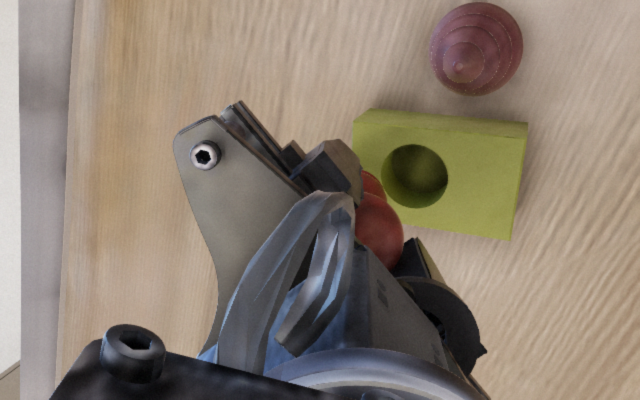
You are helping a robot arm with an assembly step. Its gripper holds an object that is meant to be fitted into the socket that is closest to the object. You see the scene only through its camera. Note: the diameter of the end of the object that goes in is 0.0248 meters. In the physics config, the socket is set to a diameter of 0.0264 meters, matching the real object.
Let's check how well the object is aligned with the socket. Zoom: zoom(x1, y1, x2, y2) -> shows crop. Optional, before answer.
zoom(290, 100, 520, 330)
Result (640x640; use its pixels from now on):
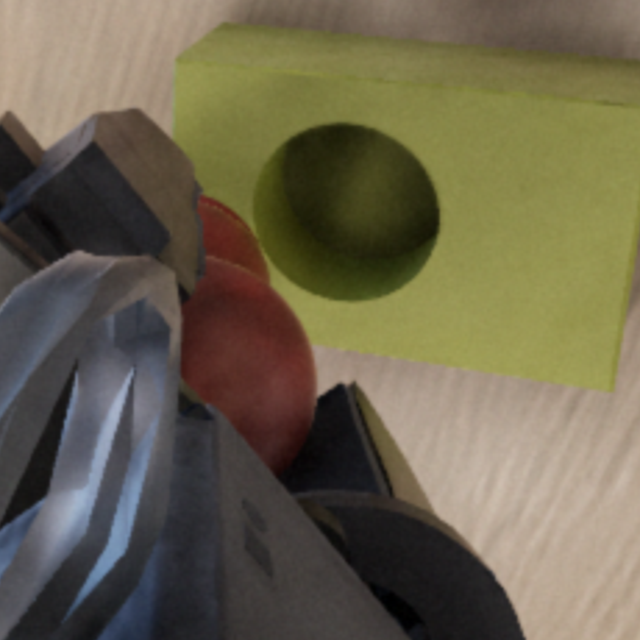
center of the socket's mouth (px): (344, 214)
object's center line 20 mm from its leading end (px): (177, 318)
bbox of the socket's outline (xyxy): [252, 123, 439, 301]
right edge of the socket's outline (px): (439, 226)
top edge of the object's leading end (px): (177, 189)
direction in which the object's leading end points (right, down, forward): [0.04, -0.25, 0.97]
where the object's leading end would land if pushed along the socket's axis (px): (210, 236)
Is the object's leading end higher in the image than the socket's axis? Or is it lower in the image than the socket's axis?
lower
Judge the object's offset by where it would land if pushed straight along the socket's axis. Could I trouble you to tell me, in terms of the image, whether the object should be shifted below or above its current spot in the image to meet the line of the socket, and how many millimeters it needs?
Above, 5.9 mm
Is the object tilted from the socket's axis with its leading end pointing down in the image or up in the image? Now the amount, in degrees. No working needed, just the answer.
8° down
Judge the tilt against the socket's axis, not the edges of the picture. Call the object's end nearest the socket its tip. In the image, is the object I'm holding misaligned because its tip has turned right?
No
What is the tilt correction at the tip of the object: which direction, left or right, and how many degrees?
Right, 18°
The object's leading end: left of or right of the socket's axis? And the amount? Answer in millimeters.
19.3 mm left
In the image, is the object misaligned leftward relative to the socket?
Yes
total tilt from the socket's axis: 20°
